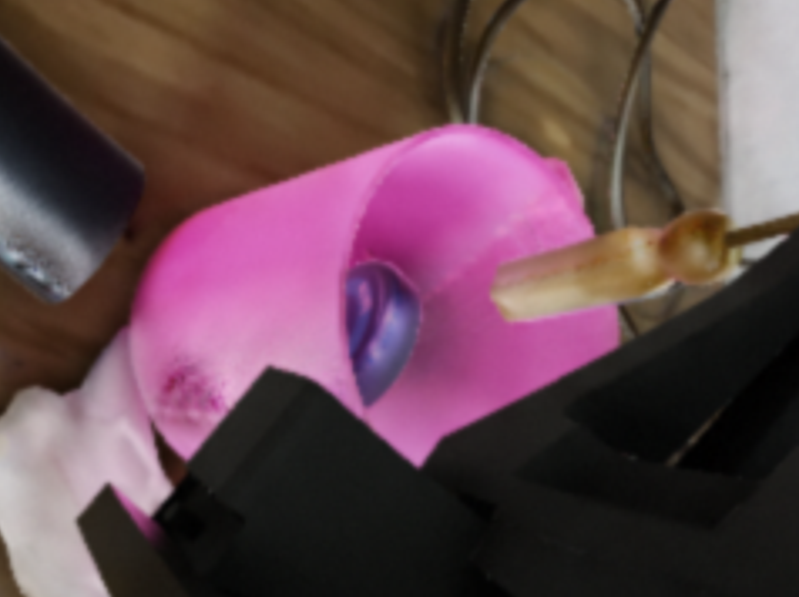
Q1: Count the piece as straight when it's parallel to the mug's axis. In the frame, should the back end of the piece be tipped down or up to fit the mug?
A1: down
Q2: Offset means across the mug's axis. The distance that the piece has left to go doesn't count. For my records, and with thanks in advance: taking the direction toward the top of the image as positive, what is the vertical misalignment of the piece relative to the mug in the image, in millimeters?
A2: +6 mm
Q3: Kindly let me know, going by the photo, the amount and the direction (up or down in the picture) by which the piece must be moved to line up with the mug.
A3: Down, 6 mm
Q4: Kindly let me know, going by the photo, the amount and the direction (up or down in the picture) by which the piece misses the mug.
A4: Up, 6 mm
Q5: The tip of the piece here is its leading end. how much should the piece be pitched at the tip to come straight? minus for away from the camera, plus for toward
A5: +9.1°
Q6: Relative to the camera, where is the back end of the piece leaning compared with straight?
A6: Toward the camera
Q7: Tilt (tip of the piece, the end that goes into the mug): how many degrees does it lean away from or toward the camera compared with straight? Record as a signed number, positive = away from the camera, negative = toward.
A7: 9.1°
